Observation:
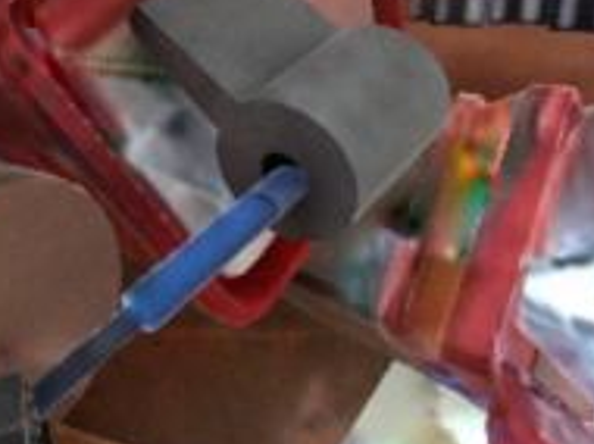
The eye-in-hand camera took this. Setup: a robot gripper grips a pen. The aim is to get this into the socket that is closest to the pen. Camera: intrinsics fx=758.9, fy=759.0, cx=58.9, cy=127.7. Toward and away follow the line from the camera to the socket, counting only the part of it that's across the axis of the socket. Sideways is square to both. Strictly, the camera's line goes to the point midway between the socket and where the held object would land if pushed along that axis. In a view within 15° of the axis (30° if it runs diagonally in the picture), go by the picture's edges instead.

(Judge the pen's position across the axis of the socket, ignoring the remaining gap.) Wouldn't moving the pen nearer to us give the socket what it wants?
No
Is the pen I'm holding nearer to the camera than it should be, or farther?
It's nearer than it should be.
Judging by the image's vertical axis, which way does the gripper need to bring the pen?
Up
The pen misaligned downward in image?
Yes
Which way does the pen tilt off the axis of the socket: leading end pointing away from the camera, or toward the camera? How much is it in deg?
toward, 0.9°
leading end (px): (296, 176)
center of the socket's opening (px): (282, 173)
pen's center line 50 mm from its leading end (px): (150, 301)
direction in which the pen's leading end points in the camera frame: [0.72, -0.44, 0.54]
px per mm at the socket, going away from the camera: 3.2
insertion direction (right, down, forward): [0.70, -0.44, 0.56]
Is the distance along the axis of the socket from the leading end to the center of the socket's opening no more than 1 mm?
yes
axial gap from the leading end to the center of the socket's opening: 0 mm
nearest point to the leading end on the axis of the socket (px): (281, 174)
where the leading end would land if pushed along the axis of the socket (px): (297, 175)
